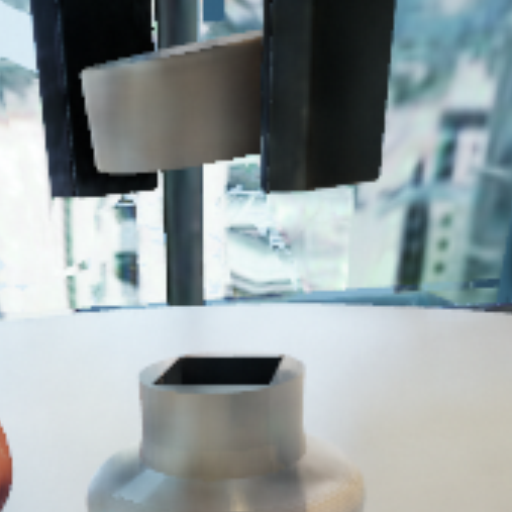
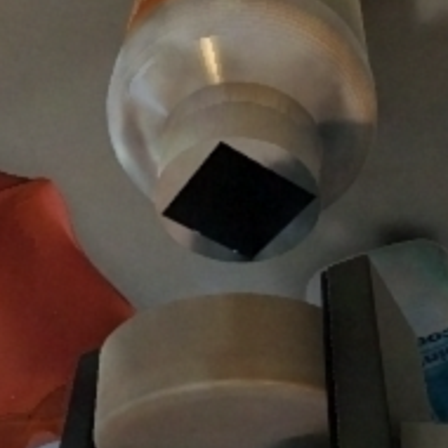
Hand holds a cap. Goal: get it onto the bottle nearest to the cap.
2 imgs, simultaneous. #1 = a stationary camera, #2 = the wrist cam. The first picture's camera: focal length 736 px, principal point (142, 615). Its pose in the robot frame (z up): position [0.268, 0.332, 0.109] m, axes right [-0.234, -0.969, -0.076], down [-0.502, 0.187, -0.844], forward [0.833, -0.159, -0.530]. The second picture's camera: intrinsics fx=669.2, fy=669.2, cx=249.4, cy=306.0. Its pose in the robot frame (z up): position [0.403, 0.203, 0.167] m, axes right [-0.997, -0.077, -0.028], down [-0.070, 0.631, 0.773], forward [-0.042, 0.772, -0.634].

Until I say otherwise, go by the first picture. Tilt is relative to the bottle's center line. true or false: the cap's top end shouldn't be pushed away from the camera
false
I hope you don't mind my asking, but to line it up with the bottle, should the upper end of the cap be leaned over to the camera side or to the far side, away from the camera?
Far side
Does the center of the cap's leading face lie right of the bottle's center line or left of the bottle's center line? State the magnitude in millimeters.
0 mm
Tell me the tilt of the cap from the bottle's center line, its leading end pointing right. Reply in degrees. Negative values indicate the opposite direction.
5
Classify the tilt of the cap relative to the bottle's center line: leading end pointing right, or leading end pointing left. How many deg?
Right, 5°
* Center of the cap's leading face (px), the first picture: (217, 143)
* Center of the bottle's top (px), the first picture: (220, 369)
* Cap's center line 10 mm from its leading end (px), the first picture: (210, 66)
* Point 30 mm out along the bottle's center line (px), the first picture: (217, 183)
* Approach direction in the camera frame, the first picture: [0.08, 0.84, 0.53]
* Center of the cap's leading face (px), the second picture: (231, 364)
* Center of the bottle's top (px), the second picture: (237, 206)
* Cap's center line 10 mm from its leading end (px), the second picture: (233, 426)
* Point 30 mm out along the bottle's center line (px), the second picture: (230, 335)
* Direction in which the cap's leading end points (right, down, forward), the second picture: [-0.05, -0.84, 0.54]
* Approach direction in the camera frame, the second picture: [0.03, -0.77, 0.63]
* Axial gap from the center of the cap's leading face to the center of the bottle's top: 36 mm
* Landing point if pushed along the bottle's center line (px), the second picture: (240, 206)
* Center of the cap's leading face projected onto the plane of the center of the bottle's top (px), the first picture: (221, 370)
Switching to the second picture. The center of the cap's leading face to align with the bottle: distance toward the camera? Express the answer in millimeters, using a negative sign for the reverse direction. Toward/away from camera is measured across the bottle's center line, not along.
0
